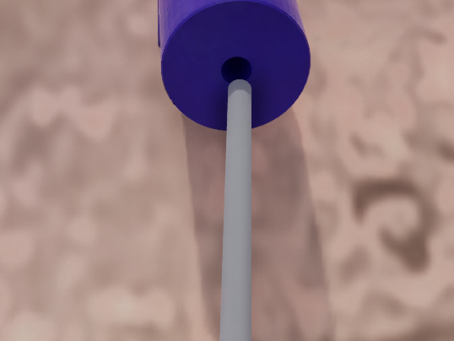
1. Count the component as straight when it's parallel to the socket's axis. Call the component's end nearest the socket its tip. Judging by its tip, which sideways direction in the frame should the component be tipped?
Left
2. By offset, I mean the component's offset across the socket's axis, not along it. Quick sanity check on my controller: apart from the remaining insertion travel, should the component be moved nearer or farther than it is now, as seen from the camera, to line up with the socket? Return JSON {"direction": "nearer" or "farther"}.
{"direction": "nearer"}
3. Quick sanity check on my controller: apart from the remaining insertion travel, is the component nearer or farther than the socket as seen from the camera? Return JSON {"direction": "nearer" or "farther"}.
{"direction": "farther"}
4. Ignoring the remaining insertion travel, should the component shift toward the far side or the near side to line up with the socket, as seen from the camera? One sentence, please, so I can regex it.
It should shift toward the near side.
